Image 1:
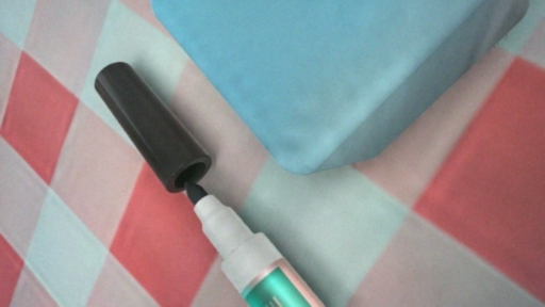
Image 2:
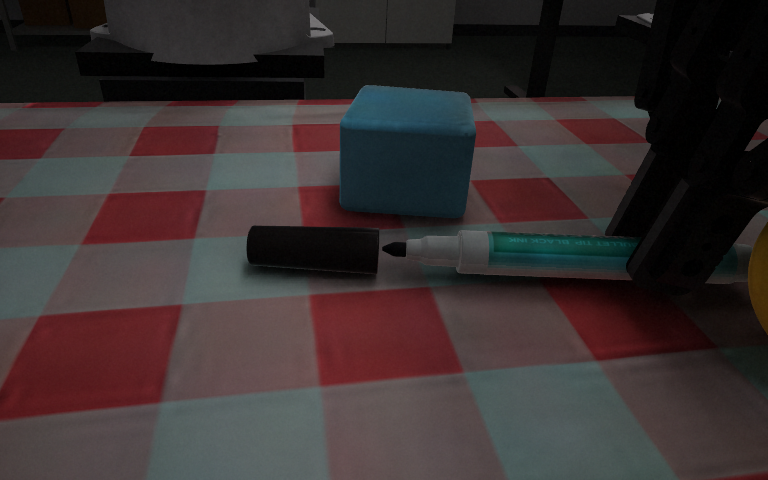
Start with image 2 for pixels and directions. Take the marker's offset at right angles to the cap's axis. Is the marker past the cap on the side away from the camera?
No
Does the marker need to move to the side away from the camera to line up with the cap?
Yes
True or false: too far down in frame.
False
